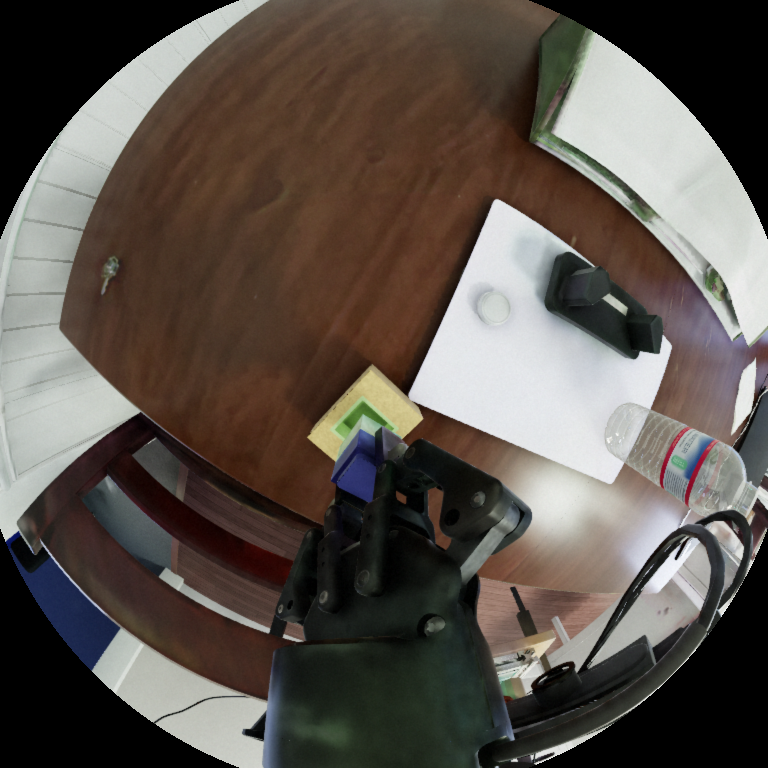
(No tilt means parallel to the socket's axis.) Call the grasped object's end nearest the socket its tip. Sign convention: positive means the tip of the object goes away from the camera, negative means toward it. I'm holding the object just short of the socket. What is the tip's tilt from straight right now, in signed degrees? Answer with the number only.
-9

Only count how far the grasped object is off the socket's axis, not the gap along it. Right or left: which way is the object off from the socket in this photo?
It's off to the right.

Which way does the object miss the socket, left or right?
right

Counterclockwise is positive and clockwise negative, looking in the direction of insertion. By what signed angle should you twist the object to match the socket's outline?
-10°

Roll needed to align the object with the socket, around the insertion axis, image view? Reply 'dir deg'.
cw 10

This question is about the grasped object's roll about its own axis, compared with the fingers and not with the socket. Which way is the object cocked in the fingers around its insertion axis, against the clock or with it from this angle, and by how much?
Against the clock, 9°
